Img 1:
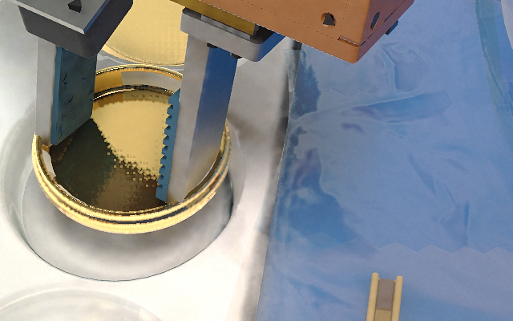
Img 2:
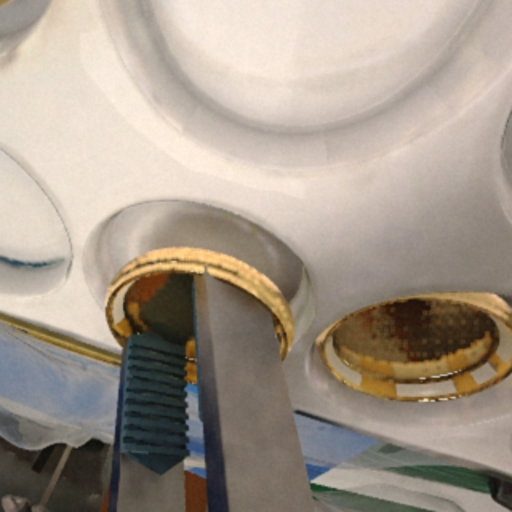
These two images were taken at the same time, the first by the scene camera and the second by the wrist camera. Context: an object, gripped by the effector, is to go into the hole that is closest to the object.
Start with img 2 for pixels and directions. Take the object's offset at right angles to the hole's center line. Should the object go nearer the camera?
Yes
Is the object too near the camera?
No
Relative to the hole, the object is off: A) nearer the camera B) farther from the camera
B
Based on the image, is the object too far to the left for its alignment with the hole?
No
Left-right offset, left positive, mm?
-4 mm
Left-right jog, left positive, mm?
4 mm
